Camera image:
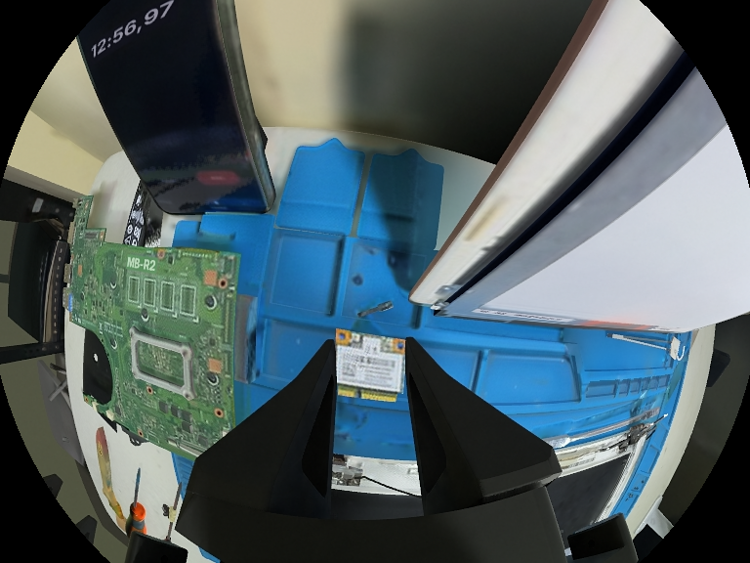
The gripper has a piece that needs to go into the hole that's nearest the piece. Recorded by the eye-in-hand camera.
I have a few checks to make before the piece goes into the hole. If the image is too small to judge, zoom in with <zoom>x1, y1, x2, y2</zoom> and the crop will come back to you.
<zoom>210, 130, 600, 520</zoom>
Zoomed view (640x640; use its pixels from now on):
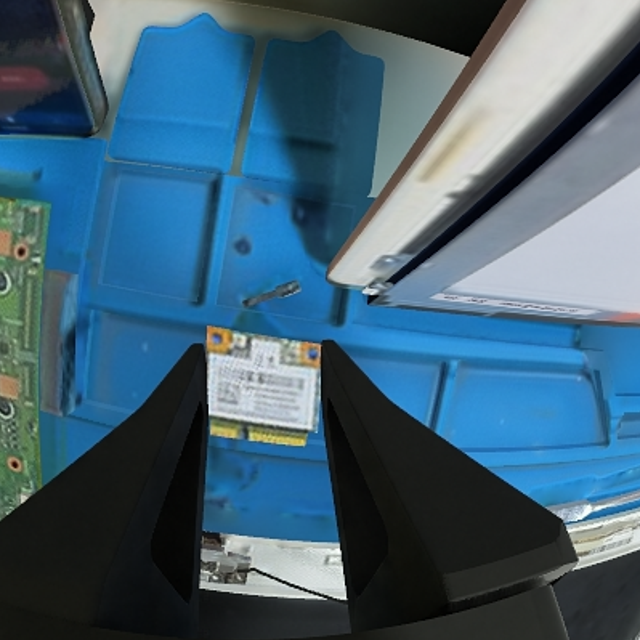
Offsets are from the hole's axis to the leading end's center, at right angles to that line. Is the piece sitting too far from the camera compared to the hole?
No
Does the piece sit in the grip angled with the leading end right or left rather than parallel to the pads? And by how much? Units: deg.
Can't tell exactly from this view: probably between 22 degrees left and 8 degrees right. A closer look or another angle would help.
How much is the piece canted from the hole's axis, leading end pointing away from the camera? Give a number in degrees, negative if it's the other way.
9
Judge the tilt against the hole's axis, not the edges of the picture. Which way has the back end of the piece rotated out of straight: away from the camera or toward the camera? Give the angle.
Toward the camera, 9°
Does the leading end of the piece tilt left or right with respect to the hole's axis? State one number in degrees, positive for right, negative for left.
0
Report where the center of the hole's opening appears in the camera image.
(262, 390)
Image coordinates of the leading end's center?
(261, 386)
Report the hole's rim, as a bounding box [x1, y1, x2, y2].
[82, 309, 446, 452]
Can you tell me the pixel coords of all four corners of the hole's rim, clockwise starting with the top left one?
(90, 309), (446, 361), (426, 452), (82, 403)
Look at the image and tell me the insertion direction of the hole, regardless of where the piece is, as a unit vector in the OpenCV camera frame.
[-0.01, 0.05, 1.00]
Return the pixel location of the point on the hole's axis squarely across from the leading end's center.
(262, 399)
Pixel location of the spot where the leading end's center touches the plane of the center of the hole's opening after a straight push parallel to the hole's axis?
(261, 378)
